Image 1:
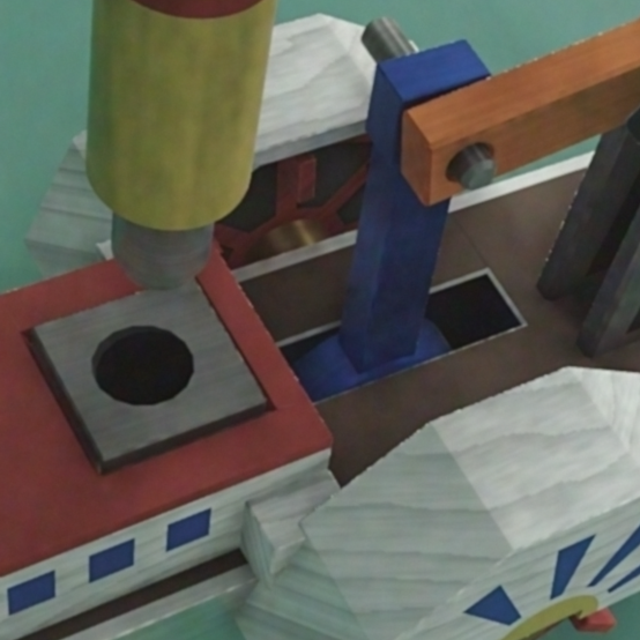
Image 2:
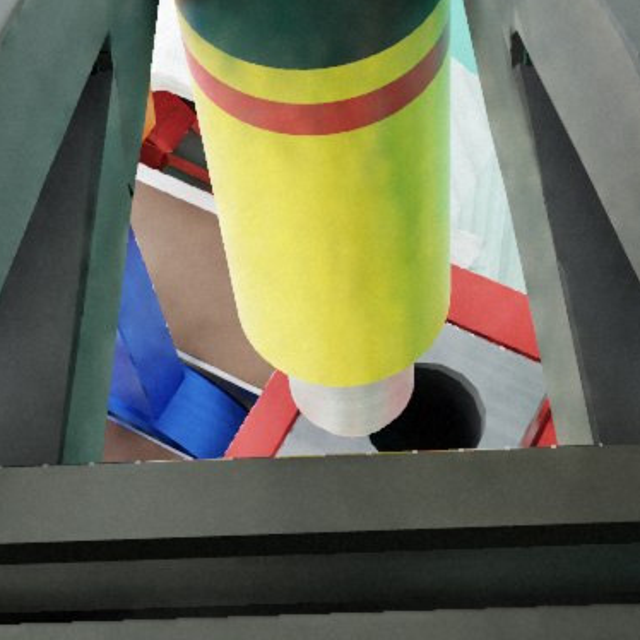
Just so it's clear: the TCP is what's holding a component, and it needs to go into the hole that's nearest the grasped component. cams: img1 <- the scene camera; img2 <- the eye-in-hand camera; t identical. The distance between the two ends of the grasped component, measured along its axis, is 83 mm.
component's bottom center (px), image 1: (159, 258)
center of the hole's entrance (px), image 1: (143, 365)
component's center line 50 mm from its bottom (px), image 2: (325, 119)
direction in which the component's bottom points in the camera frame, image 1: [-0.24, 0.57, 0.79]
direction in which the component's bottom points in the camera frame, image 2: [0.09, 0.60, 0.79]
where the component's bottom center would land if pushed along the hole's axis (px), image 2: (361, 444)
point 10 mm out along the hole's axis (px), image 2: (422, 380)
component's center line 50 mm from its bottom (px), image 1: (183, 20)
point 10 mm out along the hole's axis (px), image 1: (144, 324)

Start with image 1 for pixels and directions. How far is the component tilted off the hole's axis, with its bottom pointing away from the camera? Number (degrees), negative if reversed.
2
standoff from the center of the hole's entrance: 15.0 mm
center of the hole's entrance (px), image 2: (424, 416)

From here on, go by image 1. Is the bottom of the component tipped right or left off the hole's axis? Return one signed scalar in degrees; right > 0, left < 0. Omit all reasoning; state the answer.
-2

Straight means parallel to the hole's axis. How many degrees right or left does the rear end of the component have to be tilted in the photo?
2° left.
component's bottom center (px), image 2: (353, 390)

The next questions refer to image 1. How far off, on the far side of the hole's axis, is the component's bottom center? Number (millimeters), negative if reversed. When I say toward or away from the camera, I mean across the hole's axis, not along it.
8.4
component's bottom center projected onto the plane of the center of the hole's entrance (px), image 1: (156, 320)

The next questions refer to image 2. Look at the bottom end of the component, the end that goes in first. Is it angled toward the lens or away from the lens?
toward

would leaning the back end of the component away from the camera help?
no

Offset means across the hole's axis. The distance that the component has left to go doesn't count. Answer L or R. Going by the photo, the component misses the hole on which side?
L

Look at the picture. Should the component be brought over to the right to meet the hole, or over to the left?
right
